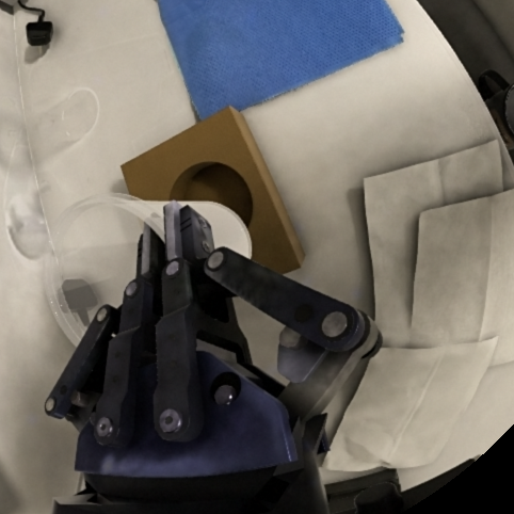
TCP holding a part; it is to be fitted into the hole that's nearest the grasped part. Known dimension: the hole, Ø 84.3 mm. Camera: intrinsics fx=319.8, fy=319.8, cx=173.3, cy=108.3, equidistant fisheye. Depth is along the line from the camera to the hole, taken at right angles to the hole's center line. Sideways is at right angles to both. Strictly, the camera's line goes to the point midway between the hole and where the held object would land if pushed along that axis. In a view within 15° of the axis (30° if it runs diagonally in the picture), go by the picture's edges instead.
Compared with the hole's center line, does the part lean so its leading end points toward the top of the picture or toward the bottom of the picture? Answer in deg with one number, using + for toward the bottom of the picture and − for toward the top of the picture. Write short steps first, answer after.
Leading end at x=206, y=247
50 mm back along its center line: x=178, y=260
If it were straight, that would be at x=178, y=259
The difference has a component of 0.6 px toward the bottom of the picture
At about 1.38 px/mm, that's 0.6 / 1.38 = 0.4 mm
Its rear end leans asin(0.4 / 50) = 0° that way
Answer: 0
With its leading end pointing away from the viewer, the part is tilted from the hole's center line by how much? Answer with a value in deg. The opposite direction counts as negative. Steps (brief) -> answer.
If it were straight, the part would be seen about 25° from end-on
It's seen about 25° from end-on
Its rear end leans 25 - 25 = 0°
Answer: 0
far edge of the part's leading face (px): x=167, y=257
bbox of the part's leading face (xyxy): [164, 201, 252, 290]
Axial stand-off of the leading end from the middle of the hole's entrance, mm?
Hard to tell from this far: about 20 to 51 mm. A closer look would settle it.
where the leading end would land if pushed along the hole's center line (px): x=217, y=241
